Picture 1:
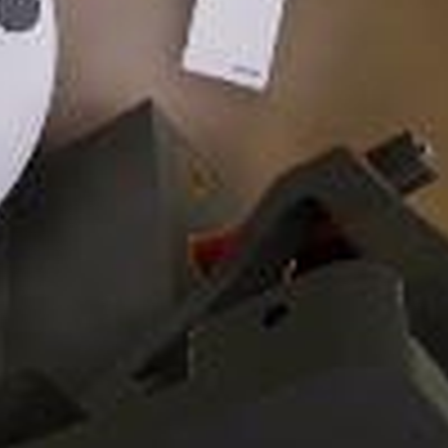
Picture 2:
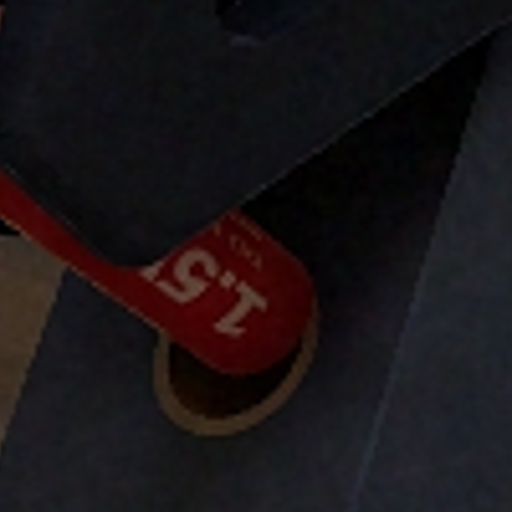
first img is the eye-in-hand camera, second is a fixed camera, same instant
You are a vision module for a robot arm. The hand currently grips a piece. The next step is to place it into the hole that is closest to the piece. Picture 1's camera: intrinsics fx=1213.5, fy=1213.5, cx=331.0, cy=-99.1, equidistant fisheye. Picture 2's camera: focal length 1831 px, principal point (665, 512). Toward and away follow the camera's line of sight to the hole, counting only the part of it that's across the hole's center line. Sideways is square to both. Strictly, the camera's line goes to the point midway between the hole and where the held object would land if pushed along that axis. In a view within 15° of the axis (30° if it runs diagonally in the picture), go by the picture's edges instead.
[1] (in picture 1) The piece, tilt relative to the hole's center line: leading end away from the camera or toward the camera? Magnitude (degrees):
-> away, 1°
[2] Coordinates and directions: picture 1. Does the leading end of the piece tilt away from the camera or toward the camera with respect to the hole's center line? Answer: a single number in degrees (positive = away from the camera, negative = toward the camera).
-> 1
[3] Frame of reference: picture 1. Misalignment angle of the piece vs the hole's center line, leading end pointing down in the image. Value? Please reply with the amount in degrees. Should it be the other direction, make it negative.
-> 0
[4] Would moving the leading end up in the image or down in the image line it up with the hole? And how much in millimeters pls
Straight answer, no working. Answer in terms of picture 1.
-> 0 mm
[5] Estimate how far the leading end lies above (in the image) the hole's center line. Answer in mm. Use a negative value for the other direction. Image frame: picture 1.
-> 0
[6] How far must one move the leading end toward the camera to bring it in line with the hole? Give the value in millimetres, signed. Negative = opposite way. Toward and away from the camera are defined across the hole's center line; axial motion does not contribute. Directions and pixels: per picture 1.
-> -3
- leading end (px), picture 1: (209, 271)
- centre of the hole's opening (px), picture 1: (210, 268)
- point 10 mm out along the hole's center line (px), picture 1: (258, 242)
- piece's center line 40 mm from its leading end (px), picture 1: (407, 161)
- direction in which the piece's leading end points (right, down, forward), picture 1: [-0.85, 0.52, 0.09]
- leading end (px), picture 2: (258, 316)
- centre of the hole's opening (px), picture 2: (235, 344)
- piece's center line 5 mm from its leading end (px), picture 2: (219, 285)
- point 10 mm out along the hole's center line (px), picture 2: (151, 285)
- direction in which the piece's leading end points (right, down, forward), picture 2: [0.37, 0.34, 0.86]
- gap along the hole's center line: 0 mm
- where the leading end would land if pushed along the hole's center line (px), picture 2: (261, 318)
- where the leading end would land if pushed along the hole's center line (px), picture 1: (207, 272)
